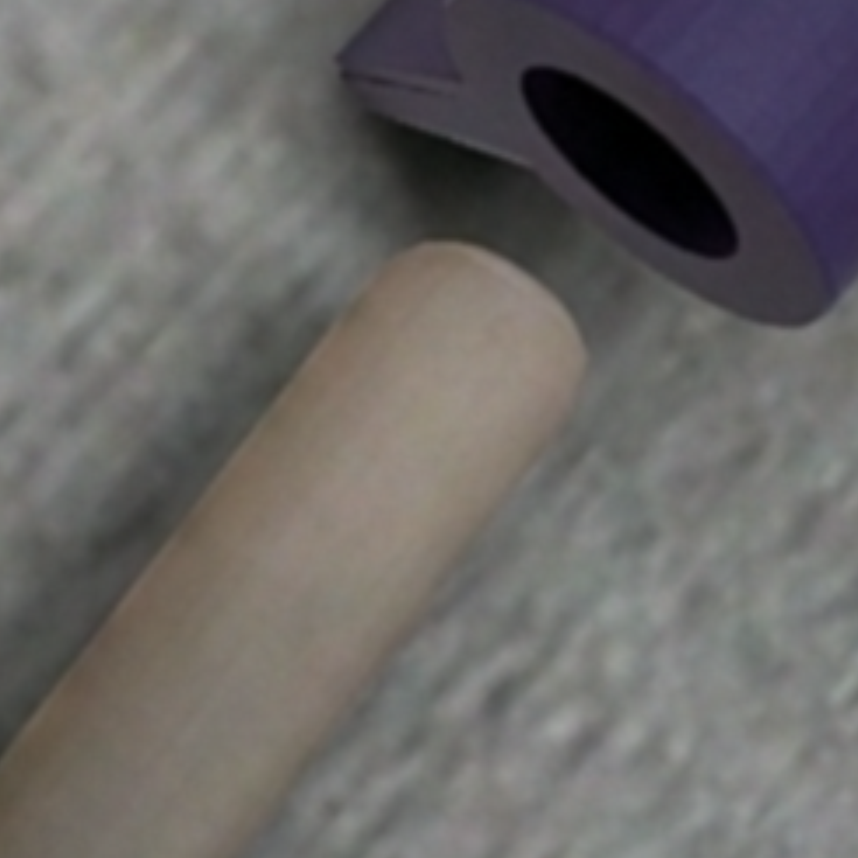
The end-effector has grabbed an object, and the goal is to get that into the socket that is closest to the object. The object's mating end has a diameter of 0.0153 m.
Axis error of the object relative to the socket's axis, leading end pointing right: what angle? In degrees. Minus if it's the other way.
-5
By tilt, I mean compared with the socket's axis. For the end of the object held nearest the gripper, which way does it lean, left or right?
right
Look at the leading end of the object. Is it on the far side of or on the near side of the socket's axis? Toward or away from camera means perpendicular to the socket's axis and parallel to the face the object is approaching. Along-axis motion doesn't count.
far side
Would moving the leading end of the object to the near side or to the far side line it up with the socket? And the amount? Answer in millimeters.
near side, 9.0 mm
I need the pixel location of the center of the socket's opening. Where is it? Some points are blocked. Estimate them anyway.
x=627, y=164
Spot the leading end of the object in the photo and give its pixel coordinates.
x=517, y=285
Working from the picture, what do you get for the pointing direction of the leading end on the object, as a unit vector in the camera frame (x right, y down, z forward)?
[0.59, -0.79, 0.17]
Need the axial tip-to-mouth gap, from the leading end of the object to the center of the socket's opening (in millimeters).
7.7 mm
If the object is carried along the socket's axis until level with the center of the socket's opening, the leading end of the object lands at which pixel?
x=596, y=195
